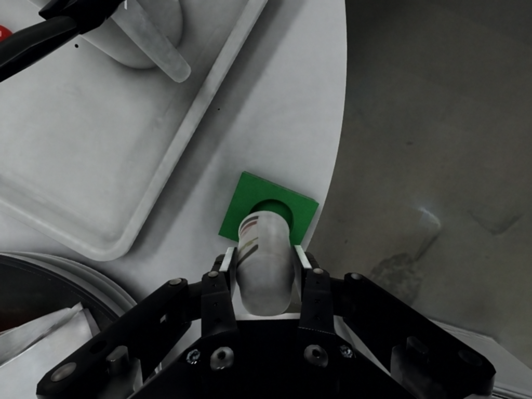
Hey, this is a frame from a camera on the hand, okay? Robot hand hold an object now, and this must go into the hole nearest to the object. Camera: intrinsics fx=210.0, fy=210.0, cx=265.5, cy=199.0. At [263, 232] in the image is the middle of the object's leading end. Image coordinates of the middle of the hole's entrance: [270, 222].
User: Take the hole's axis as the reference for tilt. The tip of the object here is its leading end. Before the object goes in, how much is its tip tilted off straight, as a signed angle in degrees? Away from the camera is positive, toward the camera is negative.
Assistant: -16°
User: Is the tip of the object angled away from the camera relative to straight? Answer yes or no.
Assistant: no
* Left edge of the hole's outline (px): [247, 223]
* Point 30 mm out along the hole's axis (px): [271, 232]
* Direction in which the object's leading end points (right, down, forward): [-0.03, -0.45, 0.89]
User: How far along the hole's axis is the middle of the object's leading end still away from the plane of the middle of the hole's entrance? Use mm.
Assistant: Hard to tell at this size: roughly 12 to 34 mm. A closer look would settle it.
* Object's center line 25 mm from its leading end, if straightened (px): [264, 243]
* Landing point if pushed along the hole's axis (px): [263, 223]
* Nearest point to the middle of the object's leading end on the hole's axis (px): [271, 230]
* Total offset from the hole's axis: 6.9 mm
